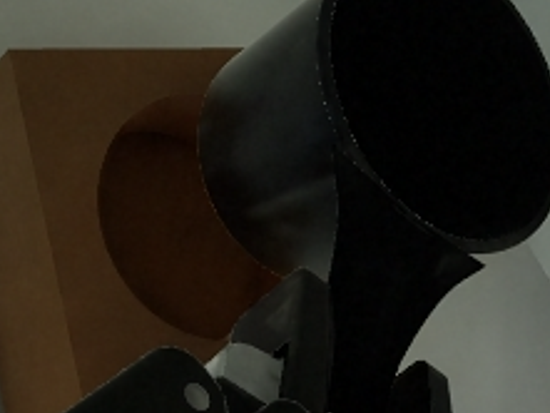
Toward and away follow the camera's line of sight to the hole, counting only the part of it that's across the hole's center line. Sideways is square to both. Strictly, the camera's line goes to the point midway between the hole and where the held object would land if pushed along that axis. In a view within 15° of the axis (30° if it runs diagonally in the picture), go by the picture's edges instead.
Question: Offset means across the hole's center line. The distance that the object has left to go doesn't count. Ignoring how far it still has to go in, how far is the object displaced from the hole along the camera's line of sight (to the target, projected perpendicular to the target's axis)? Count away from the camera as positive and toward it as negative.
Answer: +15.7 mm

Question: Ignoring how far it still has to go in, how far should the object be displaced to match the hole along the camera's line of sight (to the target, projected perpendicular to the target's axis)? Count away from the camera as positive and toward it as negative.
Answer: -15.7 mm
